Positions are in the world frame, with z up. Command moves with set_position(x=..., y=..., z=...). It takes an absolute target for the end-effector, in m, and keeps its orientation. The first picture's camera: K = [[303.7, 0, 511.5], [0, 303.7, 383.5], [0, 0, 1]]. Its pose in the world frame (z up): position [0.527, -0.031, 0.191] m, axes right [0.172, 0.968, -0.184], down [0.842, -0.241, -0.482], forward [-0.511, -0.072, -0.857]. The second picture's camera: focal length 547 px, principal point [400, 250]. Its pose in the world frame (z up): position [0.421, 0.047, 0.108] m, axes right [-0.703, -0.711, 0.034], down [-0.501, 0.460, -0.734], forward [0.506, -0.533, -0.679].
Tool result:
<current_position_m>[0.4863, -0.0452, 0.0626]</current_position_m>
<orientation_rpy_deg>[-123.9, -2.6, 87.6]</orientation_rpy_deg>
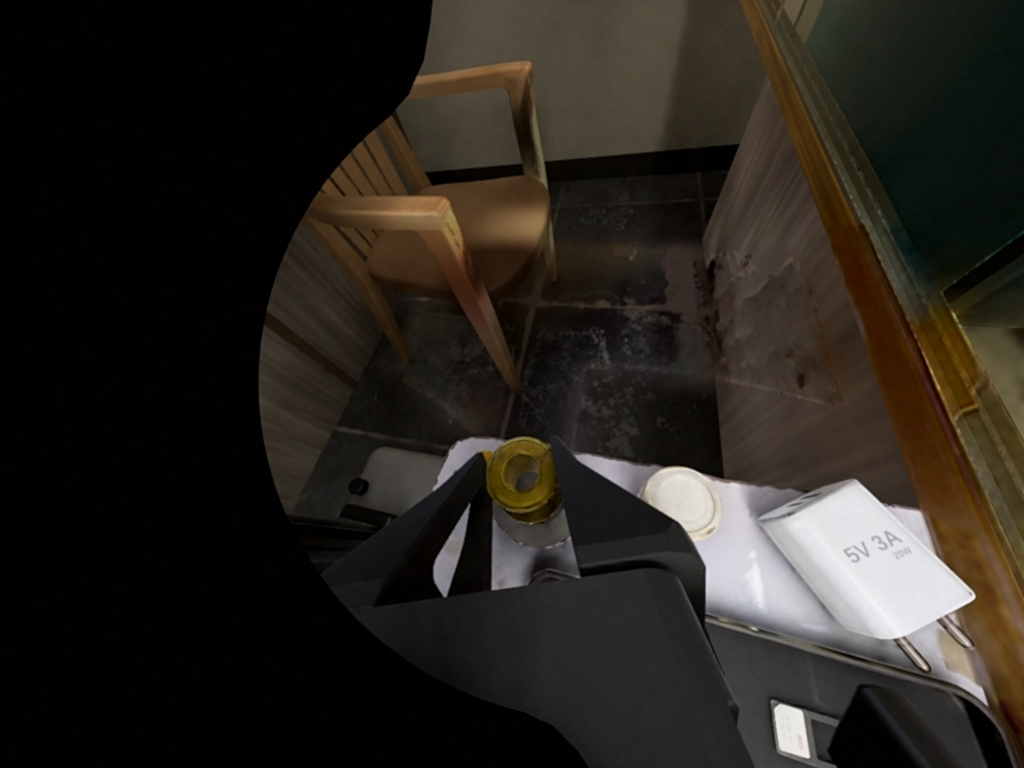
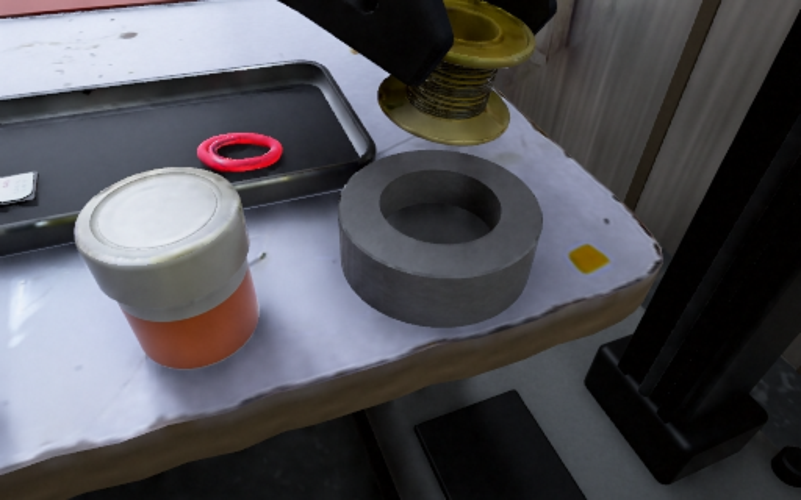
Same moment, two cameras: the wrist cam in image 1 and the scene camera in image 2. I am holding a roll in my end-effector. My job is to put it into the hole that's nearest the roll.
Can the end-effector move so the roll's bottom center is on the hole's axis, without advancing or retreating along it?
set_position(x=0.4836, y=-0.0445, z=0.0626)
